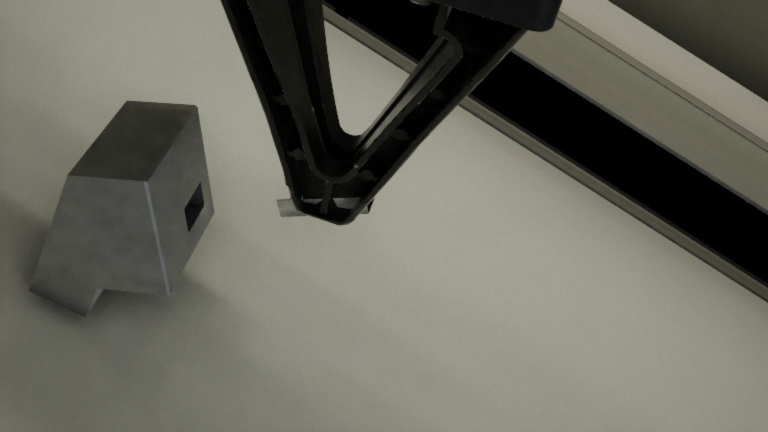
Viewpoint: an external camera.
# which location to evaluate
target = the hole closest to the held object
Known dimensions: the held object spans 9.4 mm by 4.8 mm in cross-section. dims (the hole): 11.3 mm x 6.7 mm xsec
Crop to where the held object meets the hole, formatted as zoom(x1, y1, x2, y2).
zoom(130, 100, 320, 290)
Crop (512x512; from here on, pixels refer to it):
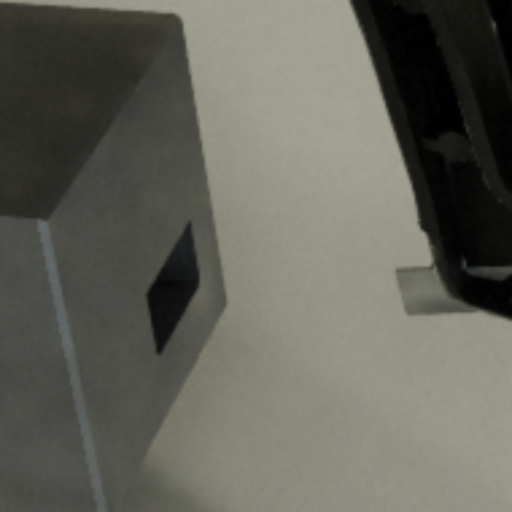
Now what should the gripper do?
Tilt the held object's back end 6° toward the bottom of the picture and 5° further from the camera, pivoting on its leading end. Shift the held object 4 mm toward the bottom of the picture and 6 mm nearer to the camera. Then guide it straight in.
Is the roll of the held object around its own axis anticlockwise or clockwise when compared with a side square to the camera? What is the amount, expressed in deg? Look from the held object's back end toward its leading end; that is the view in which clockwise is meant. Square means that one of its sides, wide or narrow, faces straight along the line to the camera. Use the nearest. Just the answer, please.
32° anticlockwise
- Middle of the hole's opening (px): (174, 288)
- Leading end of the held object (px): (415, 264)
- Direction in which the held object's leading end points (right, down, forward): [-0.97, 0.03, 0.25]
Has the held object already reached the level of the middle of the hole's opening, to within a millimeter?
No
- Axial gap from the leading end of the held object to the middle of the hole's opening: 20 mm
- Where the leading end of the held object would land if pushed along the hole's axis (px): (200, 247)
